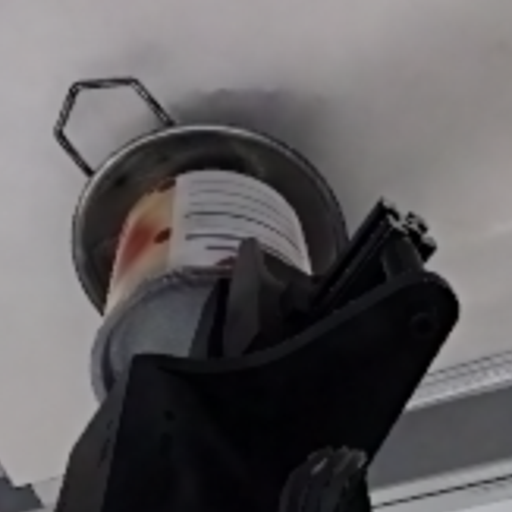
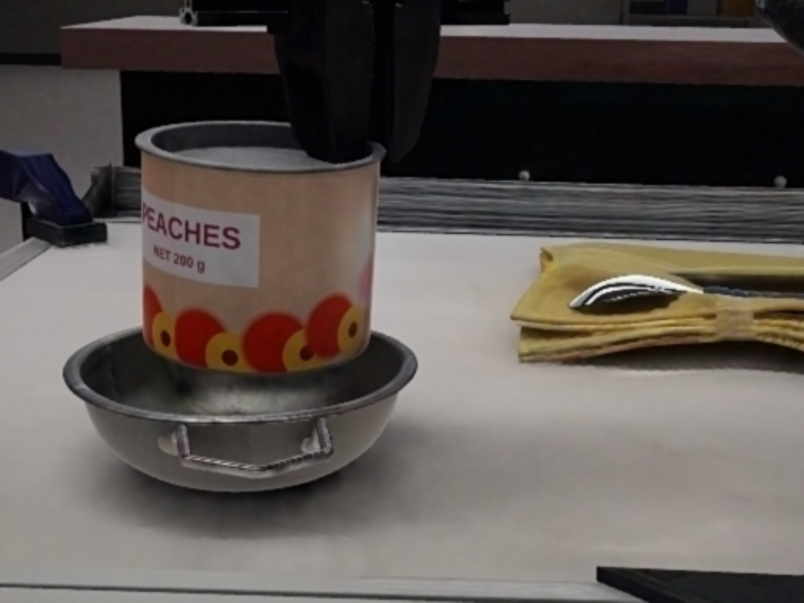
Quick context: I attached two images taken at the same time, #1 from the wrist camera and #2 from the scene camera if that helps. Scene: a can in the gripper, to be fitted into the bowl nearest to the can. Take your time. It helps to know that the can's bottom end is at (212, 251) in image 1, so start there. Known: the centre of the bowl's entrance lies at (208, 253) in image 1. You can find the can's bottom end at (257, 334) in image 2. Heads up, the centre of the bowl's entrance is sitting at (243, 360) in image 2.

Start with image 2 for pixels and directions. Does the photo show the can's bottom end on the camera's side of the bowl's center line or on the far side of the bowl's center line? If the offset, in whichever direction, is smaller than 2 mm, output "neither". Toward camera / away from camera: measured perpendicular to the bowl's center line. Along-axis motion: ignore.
Far side
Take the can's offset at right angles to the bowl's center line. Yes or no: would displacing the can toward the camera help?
Yes
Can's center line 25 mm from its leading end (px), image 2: (259, 250)
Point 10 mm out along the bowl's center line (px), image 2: (242, 326)
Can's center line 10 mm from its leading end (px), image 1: (212, 269)
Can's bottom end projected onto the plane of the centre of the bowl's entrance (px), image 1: (213, 241)
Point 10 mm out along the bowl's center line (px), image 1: (206, 269)
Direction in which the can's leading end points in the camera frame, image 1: [-0.01, -0.38, 0.93]
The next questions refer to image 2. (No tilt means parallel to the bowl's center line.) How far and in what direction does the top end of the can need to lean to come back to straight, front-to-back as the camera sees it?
4° away from the camera
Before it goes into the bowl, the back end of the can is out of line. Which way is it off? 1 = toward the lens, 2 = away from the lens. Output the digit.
1
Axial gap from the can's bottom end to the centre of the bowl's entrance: 6.4 mm
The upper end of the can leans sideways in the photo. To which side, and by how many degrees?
Right, 2°
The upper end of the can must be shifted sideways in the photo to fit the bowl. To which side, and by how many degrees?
Left, 2°
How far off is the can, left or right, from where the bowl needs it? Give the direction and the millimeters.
4.1 mm right
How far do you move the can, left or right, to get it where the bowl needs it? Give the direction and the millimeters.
4.1 mm left
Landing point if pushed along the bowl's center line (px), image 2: (257, 356)
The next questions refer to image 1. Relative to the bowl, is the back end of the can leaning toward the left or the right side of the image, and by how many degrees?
Toward the right side, 4 degrees
